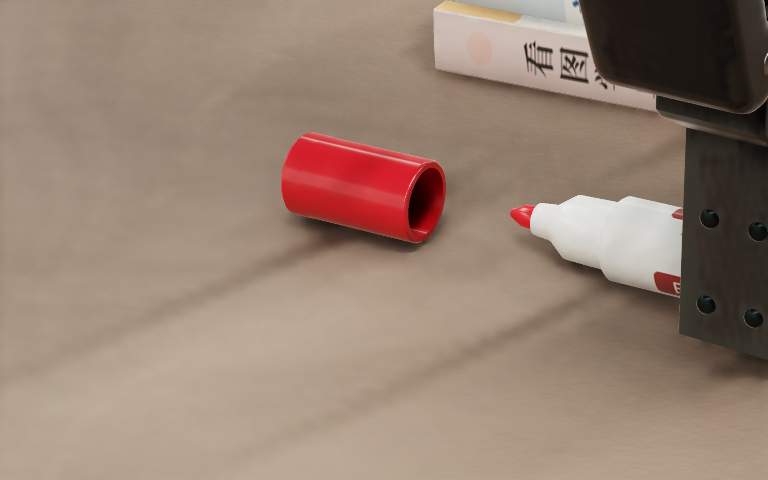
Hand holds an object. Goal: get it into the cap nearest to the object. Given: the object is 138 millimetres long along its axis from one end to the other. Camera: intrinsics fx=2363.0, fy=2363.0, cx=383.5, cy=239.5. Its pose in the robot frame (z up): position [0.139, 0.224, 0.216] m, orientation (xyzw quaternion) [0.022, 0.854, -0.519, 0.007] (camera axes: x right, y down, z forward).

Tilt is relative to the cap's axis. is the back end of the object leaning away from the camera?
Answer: no
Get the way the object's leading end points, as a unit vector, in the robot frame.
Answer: [0.81, -0.59, -0.03]
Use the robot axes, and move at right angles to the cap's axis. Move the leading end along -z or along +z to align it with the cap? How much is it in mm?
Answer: +z, 2.5 mm
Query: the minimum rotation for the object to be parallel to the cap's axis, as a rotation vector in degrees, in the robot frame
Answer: [-1, -2, 3]
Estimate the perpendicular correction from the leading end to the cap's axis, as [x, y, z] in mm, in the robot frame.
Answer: [4.3, 6.7, 2.5]
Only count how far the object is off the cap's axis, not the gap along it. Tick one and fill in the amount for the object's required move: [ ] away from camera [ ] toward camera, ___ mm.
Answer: Toward camera, 8.1 mm
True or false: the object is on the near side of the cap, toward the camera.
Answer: False
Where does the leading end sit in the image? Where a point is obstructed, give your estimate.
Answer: (512, 212)
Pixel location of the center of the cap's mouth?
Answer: (425, 202)
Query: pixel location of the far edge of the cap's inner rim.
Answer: (441, 205)
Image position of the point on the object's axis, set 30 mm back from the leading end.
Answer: (647, 244)
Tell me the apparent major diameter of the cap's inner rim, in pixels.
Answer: 70 px
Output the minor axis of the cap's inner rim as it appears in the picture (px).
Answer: 32 px
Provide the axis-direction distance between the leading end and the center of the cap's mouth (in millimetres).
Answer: 14.9 mm
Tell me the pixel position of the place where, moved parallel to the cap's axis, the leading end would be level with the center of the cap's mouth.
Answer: (446, 197)
